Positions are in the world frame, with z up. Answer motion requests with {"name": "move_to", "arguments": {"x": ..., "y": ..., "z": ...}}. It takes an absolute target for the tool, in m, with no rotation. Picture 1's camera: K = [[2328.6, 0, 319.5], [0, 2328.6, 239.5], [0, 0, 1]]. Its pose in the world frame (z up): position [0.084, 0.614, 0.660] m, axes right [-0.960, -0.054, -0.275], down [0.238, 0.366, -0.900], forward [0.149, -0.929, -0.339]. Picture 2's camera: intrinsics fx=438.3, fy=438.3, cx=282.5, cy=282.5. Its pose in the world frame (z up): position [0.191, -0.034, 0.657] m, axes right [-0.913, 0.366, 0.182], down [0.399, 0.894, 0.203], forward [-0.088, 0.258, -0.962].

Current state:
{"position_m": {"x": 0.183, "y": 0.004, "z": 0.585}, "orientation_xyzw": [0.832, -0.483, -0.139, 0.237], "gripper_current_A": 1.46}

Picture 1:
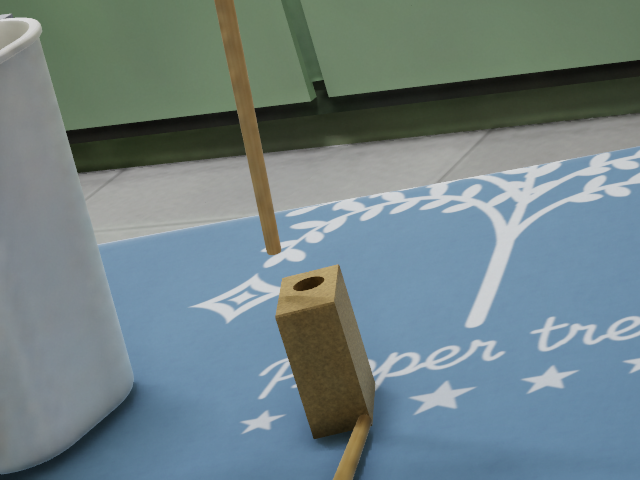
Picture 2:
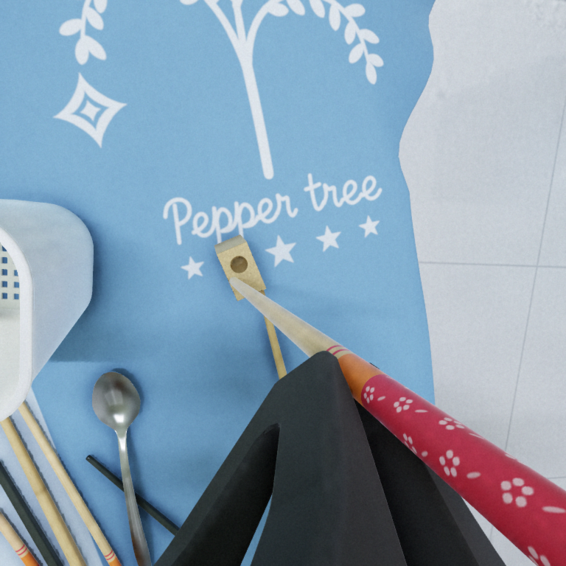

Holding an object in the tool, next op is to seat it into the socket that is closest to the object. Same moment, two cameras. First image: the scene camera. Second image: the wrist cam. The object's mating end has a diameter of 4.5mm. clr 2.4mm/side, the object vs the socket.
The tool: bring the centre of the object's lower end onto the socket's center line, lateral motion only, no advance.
{"name": "move_to", "arguments": {"x": 0.177, "y": 0.000, "z": 0.585}}

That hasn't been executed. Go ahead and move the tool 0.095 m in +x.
{"name": "move_to", "arguments": {"x": 0.278, "y": 0.004, "z": 0.585}}
